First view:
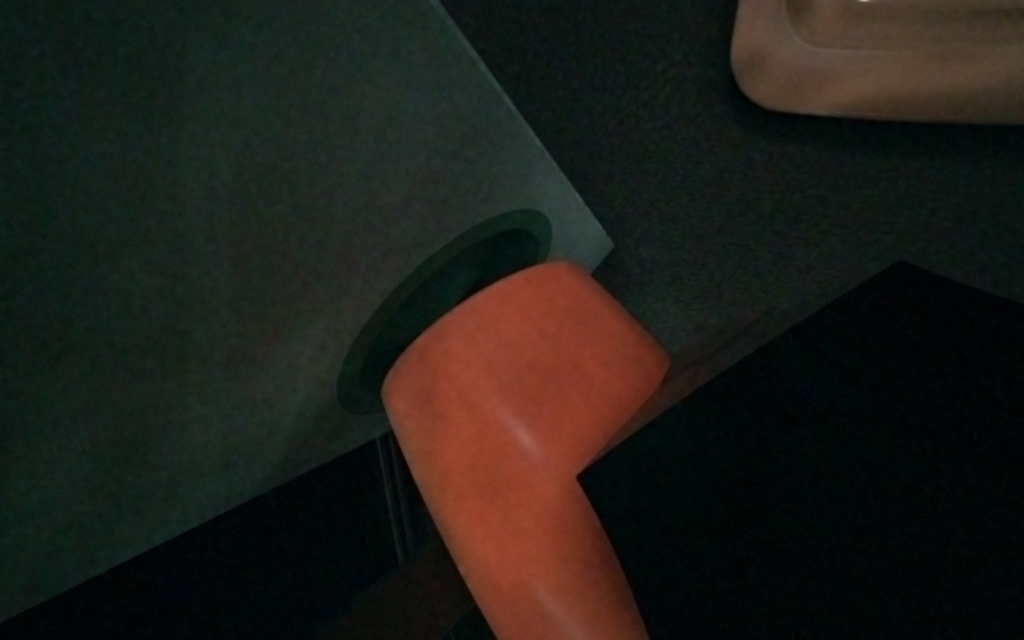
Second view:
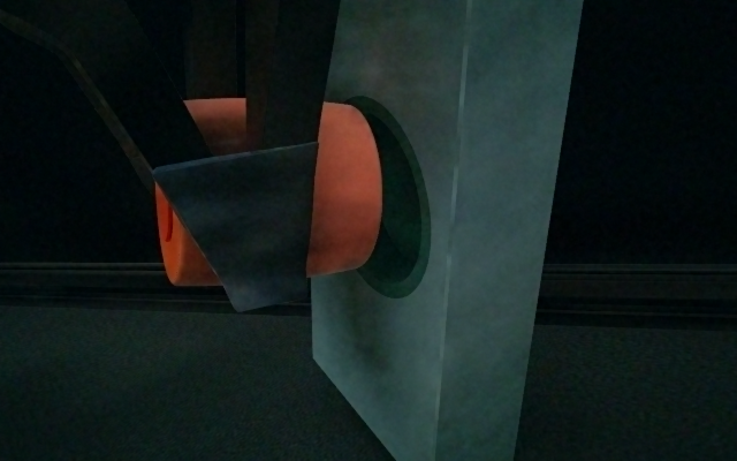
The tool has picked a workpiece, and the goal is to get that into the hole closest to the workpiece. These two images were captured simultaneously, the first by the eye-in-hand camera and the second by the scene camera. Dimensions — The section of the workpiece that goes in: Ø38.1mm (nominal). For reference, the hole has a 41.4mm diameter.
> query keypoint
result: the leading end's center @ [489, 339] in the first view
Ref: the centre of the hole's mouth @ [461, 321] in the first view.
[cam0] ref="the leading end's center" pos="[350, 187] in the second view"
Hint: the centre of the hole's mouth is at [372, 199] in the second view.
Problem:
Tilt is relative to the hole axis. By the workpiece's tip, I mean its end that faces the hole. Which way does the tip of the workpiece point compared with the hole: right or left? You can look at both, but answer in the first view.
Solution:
Right
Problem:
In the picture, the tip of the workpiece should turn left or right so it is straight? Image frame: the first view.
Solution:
left
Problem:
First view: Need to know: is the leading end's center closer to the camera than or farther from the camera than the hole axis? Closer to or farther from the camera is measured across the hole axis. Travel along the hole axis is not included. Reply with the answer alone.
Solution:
Closer
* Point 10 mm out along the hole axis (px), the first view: [498, 359]
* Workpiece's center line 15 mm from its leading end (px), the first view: [544, 420]
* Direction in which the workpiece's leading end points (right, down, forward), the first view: [-0.56, -0.77, 0.31]
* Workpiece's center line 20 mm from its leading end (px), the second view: [262, 191]
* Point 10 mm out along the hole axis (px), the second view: [334, 208]
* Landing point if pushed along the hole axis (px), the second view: [381, 180]
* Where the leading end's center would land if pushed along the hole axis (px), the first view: [455, 305]
